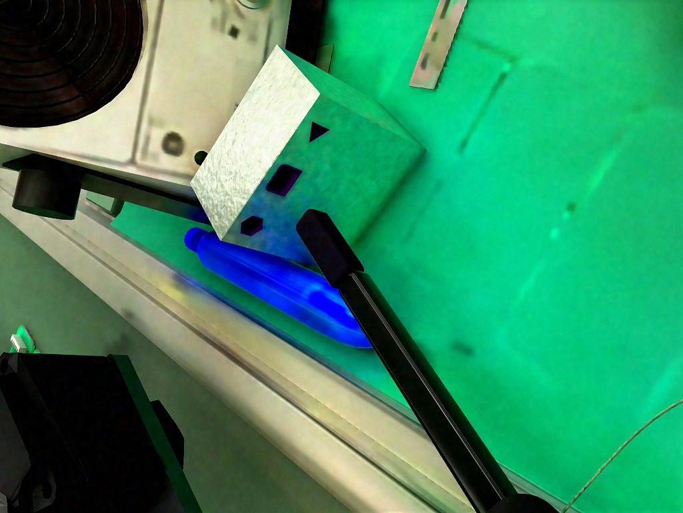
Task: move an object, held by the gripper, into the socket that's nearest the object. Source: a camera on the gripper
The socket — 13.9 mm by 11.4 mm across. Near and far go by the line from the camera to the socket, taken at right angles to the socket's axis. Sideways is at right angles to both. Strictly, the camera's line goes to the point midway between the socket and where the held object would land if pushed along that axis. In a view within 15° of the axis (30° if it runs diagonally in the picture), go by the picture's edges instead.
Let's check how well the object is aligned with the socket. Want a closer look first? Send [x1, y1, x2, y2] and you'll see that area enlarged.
[200, 130, 380, 310]
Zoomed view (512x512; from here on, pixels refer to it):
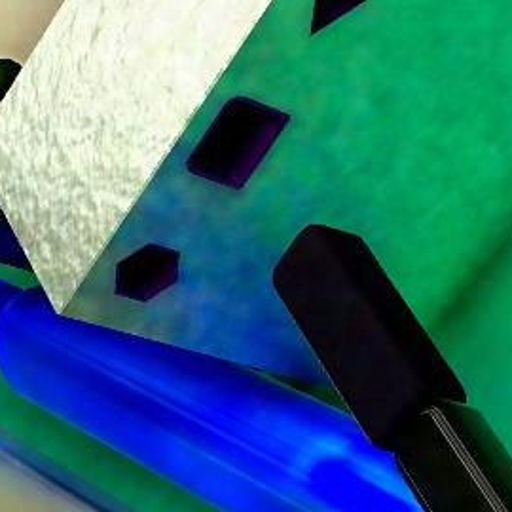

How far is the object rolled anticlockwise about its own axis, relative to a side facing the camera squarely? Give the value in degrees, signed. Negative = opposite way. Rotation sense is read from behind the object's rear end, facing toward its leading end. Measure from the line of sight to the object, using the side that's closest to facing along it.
30

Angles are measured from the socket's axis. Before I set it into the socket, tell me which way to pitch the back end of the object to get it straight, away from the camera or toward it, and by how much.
Toward the camera by 2°

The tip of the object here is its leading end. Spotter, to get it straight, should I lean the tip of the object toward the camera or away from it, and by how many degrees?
Away from the camera, 2°

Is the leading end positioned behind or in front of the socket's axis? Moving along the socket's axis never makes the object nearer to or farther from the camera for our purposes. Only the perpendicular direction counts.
in front

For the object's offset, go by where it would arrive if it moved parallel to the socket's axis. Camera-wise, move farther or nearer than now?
Farther

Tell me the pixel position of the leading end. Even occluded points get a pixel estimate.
x=308, y=251

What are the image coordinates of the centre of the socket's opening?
x=236, y=142

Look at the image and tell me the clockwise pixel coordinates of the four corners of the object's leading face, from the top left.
x=305, y=214, x=354, y=228, x=311, y=286, x=262, y=274

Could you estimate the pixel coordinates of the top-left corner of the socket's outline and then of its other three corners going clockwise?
x=233, y=97, x=287, y=118, x=240, y=186, x=186, y=166

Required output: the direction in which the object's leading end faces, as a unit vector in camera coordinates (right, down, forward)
[-0.44, -0.67, 0.59]

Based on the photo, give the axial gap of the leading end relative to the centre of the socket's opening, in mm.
30.4 mm

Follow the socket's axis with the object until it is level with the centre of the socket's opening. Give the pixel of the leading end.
x=229, y=135
